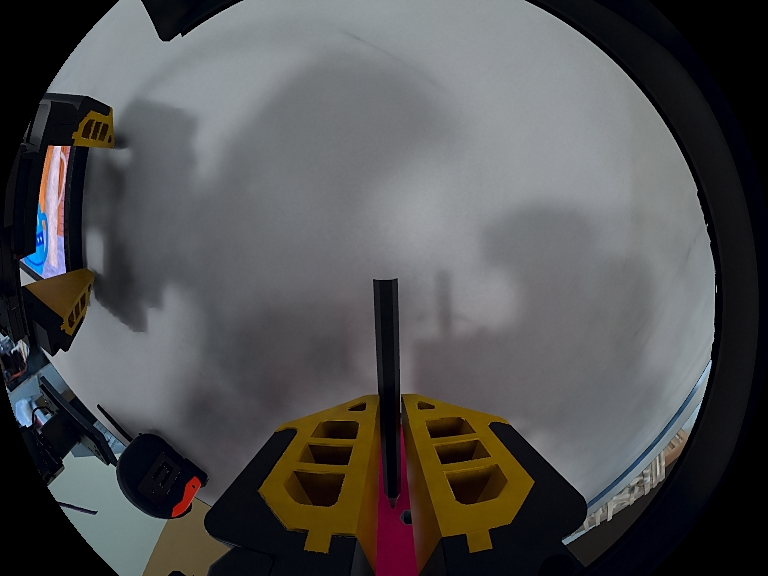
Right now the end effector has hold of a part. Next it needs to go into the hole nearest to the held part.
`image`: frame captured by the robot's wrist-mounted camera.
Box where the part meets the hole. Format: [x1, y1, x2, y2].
[340, 460, 440, 560]
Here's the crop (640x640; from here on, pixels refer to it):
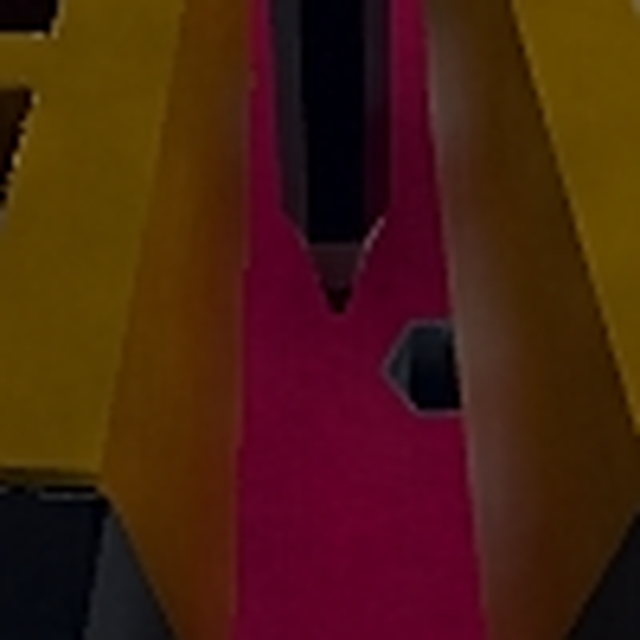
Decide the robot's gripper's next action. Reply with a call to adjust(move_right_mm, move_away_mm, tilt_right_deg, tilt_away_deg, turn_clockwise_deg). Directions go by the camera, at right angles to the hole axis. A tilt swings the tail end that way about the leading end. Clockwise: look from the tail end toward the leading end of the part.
adjust(8.1, -2.7, 1, -9, 0)
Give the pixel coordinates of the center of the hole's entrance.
(447,366)
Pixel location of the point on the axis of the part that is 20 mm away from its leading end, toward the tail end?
(333,146)
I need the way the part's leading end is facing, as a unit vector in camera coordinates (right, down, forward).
[0.04, 0.99, 0.14]
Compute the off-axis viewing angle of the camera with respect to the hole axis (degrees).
24.1
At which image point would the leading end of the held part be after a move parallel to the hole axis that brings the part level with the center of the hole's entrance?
(338,333)
